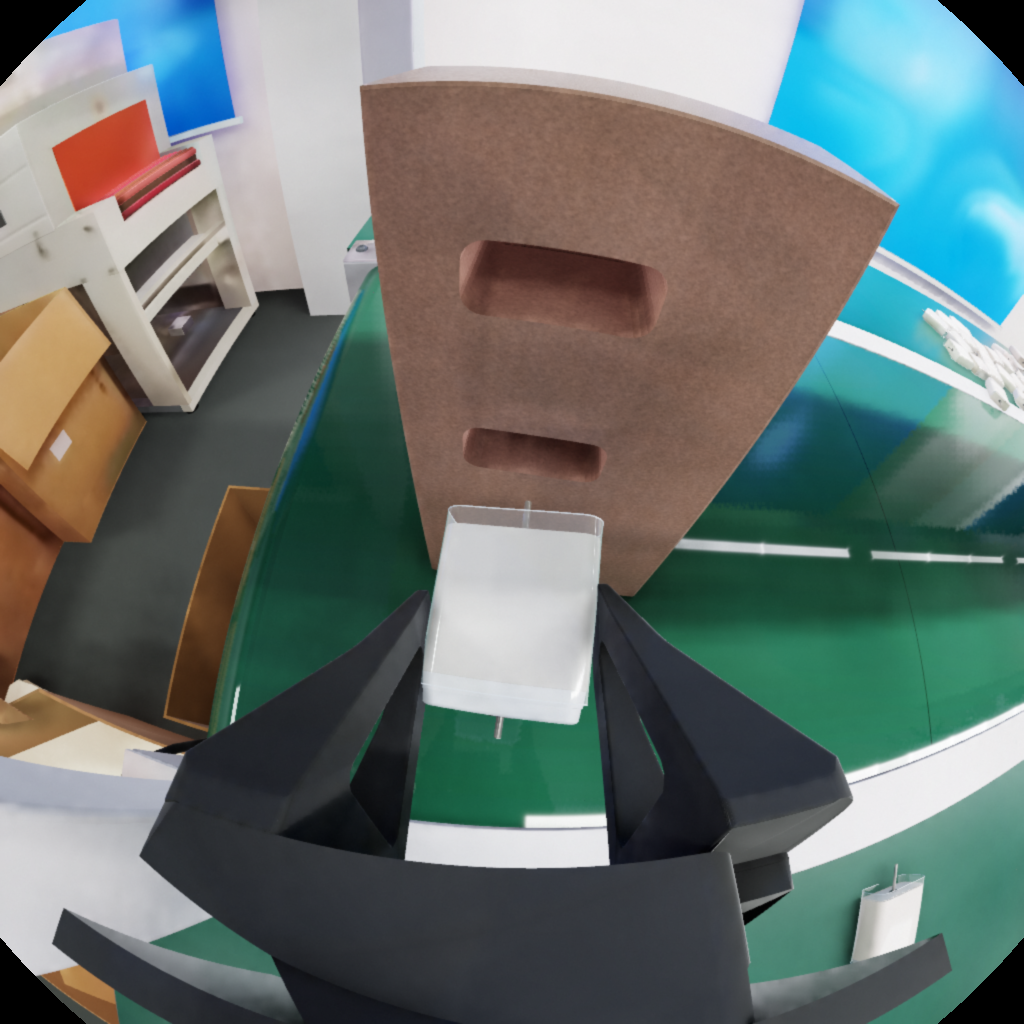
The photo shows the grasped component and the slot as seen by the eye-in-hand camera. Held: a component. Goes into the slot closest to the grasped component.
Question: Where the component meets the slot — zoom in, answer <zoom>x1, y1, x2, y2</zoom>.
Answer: <zoom>240, 280, 720, 760</zoom>
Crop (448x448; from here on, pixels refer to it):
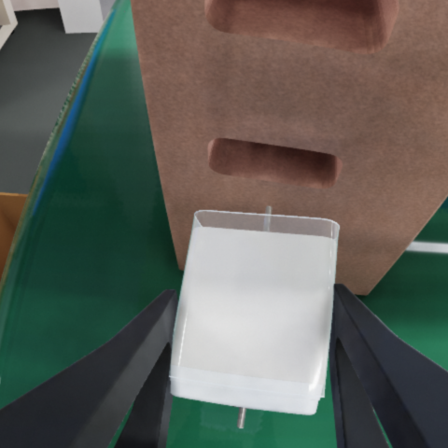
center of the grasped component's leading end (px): (269, 206)
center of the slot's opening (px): (273, 164)
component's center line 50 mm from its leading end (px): (246, 377)
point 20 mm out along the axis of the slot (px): (267, 218)
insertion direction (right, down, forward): [0.13, -0.85, 0.51]
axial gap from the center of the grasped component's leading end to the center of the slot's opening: 16.0 mm
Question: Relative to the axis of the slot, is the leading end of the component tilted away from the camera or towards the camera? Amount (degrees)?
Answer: towards, 9°
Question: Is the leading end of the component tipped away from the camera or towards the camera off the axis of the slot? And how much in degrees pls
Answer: towards, 9°
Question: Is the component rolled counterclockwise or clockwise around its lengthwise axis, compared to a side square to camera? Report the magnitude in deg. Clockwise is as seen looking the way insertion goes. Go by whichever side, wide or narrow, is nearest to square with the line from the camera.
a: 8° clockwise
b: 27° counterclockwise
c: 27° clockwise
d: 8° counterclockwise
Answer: d
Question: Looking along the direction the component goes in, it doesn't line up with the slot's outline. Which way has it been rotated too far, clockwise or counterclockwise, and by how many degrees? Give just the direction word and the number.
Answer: counterclockwise 10
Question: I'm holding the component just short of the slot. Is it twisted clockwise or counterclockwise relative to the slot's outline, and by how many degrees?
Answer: Counterclockwise, 10 degrees.
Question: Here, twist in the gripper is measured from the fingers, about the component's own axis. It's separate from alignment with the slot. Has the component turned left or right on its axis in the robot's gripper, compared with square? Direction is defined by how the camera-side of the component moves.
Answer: left
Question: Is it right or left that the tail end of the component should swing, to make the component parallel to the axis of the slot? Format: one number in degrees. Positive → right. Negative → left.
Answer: 0
